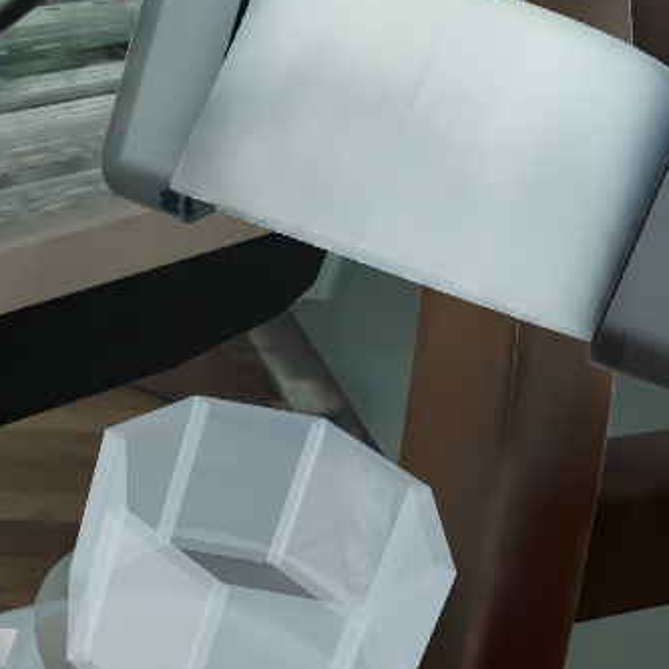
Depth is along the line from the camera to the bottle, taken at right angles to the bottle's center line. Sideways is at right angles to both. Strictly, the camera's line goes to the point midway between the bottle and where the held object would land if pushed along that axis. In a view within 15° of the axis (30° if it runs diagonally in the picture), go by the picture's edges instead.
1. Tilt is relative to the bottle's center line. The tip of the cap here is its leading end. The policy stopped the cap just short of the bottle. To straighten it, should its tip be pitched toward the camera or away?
Its tip should be pitched away from the camera.
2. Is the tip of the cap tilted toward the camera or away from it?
toward
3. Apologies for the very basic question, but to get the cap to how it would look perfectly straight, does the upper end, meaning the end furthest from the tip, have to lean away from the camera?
No
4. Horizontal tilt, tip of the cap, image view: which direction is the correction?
Right
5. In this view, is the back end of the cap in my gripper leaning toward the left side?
No
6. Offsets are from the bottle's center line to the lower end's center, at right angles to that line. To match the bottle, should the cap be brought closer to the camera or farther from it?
Closer
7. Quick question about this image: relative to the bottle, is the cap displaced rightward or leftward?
It's displaced rightward.
